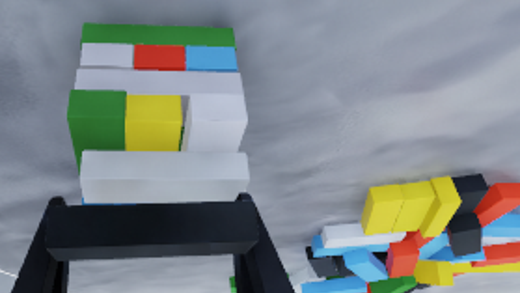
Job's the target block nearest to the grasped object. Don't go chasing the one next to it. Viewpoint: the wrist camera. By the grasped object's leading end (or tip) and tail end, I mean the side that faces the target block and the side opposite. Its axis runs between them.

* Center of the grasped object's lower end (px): (152,212)
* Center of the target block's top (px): (153,137)
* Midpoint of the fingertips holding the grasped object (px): (151,200)
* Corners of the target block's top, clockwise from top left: (123,120), (183,121), (179,151), (124,151)
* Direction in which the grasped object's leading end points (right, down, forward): [-0.05, -0.88, 0.47]
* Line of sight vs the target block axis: 56 degrees
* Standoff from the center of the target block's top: 23.7 mm
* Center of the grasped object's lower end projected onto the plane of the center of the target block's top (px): (152,137)

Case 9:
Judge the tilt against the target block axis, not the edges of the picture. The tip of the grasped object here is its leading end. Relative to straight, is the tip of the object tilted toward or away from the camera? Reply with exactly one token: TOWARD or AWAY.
TOWARD

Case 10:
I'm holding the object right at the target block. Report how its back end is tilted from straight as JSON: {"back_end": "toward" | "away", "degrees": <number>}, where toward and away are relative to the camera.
{"back_end": "away", "degrees": 8}
